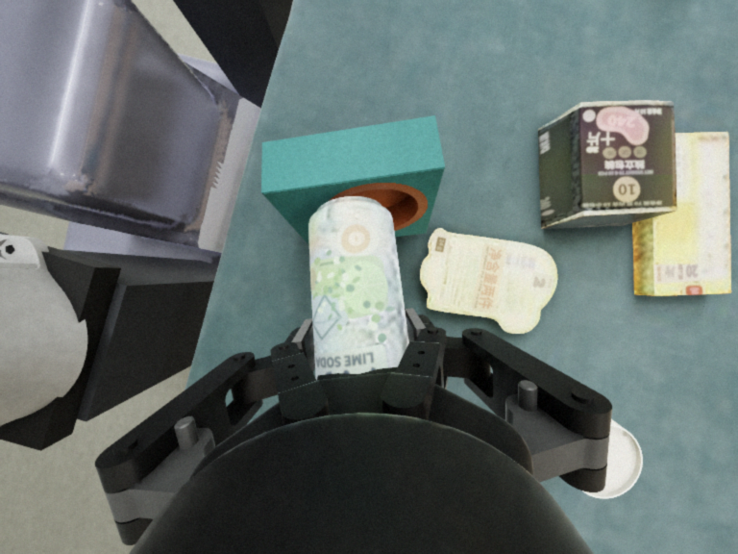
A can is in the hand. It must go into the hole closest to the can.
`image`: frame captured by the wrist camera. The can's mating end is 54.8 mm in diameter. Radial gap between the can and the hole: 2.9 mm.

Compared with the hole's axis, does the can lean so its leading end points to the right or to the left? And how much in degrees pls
left, 1°
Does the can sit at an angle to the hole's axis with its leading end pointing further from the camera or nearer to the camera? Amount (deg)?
nearer, 1°
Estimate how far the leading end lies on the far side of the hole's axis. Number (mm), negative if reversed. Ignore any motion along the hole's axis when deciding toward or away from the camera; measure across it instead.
-11
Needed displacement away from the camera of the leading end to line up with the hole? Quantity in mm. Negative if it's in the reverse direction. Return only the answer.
11
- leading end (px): [350, 213]
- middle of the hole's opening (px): [375, 213]
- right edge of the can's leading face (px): [383, 209]
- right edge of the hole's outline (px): [417, 209]
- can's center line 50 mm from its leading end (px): [356, 286]
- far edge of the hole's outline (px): [375, 231]
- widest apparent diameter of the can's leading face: 67 px
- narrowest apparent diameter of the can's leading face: 32 px
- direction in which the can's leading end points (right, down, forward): [-0.10, -0.97, 0.24]
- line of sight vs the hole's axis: 62°
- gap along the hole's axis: 4 mm
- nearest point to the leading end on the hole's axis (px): [375, 218]
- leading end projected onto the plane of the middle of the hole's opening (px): [349, 208]
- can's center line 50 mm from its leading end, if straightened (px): [356, 286]
